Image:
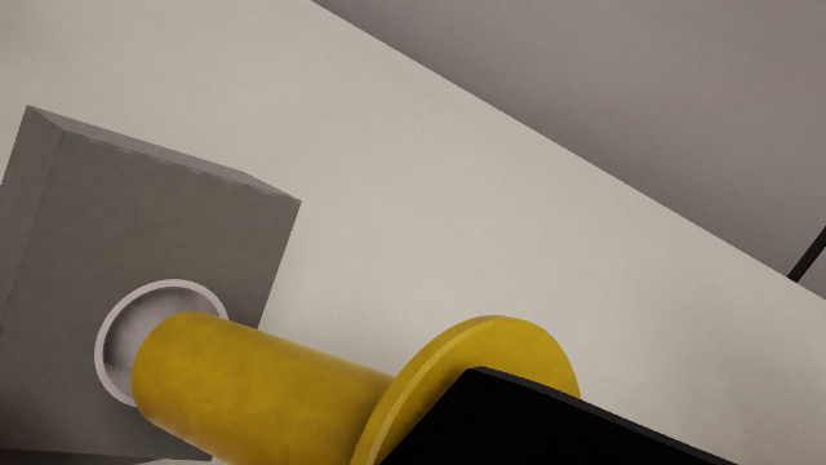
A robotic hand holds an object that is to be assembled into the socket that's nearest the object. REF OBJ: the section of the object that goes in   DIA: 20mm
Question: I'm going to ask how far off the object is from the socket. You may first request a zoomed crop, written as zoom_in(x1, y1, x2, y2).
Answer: zoom_in(20, 5, 480, 465)
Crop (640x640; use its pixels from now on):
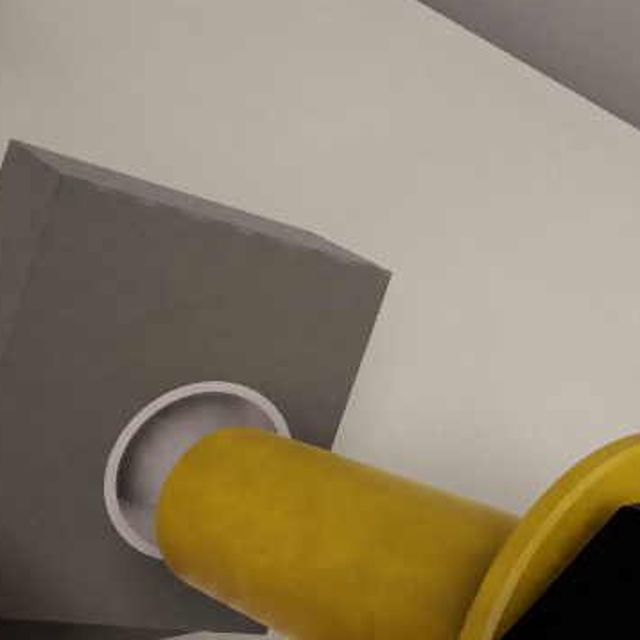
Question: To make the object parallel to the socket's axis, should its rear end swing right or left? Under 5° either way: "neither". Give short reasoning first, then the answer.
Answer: Leading end at (229, 506)
30 mm back along its center line: (384, 573)
If it were straight, that would be at (335, 622)
The difference has a component of 56.9 px right
At about 9.42 px/mm, that's 56.9 / 9.42 = 6.0 mm
Its rear end leans asin(6.0 / 30) = 12° that way, so its leading end points left
Final answer: left
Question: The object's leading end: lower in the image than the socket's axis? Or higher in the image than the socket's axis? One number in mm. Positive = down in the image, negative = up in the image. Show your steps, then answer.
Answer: Leading end at (229, 506), socket at (202, 472)
Gap along the axis ≈ 8.6 mm
Pushed straight in, it lands at (204, 479)
Its miss has a component of 7.3 px down in the image
Scale that way ≈ 7.23 px/mm
Offset = 7.3 / 7.23 = 1.0 mm
Final answer: 1.0
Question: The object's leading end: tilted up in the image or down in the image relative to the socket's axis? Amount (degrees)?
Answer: down, 6°
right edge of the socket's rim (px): (283, 452)
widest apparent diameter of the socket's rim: 178 px
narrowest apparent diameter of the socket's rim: 148 px
